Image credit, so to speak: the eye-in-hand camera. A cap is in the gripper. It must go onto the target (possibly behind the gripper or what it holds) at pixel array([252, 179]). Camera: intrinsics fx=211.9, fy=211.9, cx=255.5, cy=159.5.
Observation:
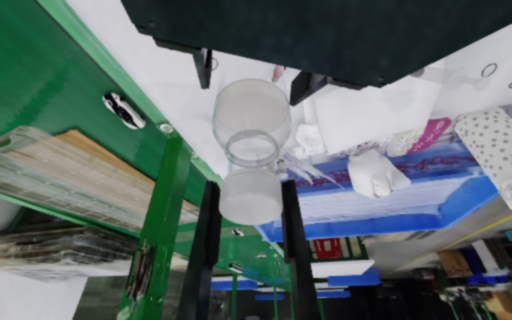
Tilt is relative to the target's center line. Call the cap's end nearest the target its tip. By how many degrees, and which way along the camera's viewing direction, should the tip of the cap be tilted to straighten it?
8° toward the camera
